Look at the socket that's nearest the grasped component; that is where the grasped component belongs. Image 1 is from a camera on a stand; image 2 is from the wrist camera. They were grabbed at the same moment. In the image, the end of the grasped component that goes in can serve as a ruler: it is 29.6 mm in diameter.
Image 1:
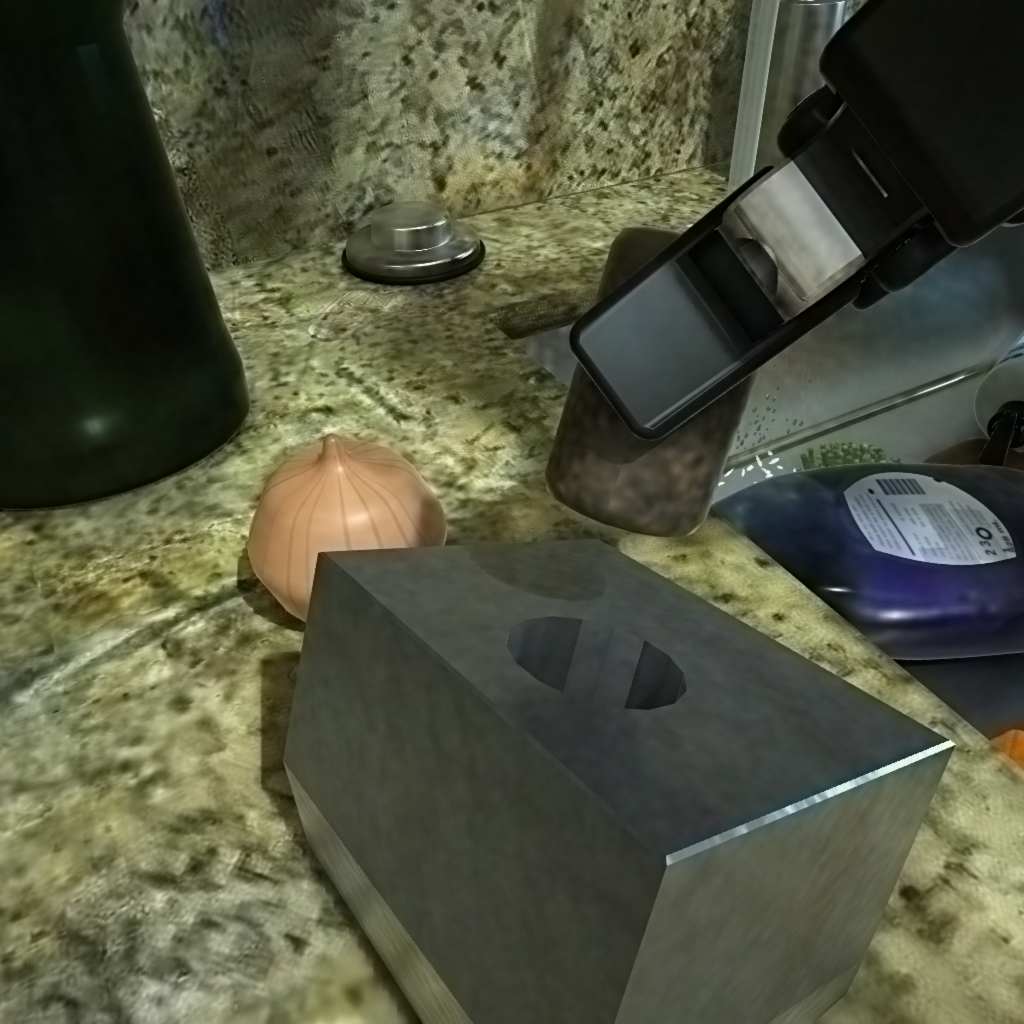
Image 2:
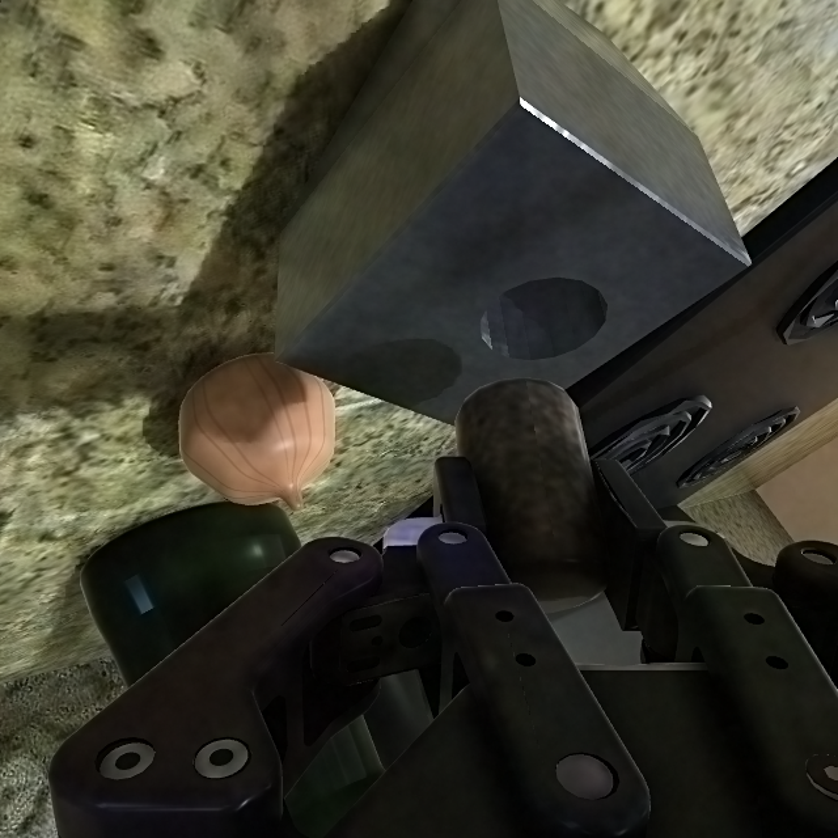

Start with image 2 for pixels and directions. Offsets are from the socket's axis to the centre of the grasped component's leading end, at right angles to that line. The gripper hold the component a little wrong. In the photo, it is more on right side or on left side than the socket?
Left side

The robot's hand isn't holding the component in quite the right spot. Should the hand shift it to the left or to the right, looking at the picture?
It should shift it to the right.

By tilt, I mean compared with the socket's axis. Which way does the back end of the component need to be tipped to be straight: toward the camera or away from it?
The back end needs to be tipped away from the camera.

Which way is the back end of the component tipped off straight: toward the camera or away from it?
The back end is tipped toward the camera.

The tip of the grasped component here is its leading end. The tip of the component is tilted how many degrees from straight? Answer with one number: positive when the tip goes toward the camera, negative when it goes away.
-3°

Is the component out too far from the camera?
Yes
